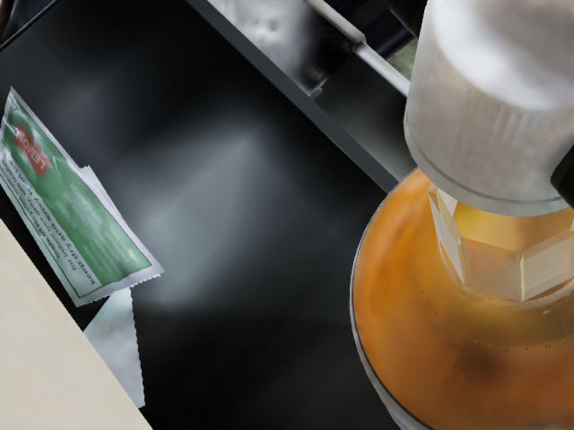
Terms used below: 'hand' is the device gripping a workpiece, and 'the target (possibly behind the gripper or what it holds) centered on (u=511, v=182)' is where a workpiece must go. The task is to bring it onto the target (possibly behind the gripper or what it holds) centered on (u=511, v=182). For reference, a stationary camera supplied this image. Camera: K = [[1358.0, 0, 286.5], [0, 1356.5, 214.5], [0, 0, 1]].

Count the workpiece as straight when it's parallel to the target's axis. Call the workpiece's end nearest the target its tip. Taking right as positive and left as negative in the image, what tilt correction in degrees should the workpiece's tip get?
13°

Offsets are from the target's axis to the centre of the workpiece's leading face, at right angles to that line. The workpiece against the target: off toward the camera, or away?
away

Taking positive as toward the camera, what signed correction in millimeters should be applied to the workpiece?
+5 mm

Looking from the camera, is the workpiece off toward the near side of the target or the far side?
Far side

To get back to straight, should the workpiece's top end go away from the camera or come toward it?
Toward

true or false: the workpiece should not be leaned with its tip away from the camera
false
